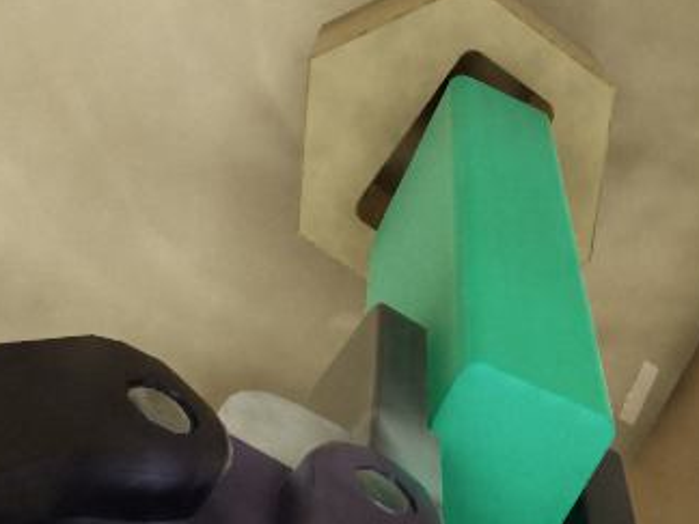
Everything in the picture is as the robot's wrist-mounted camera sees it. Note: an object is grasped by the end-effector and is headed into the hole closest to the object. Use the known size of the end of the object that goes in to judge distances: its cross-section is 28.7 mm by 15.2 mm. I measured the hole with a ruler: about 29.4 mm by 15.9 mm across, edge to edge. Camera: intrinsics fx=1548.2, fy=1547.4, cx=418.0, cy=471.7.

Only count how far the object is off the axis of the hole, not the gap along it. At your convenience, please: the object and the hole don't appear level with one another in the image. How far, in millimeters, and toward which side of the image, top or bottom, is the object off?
Toward the bottom, 1.8 mm
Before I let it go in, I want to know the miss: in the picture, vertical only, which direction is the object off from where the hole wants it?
Down
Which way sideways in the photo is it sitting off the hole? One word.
right
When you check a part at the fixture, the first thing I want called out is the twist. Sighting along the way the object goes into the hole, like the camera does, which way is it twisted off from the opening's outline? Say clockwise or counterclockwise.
counterclockwise
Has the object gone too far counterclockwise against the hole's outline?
Yes
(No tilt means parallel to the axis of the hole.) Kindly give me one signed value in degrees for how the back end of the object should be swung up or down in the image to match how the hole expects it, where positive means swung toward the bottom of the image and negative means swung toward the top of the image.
-6°
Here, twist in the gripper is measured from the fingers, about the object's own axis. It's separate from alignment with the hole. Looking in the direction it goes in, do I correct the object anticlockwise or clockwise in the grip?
clockwise
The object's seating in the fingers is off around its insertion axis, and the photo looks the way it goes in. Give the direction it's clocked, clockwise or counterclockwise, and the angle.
counterclockwise, 10°
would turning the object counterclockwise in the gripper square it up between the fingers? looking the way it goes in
no
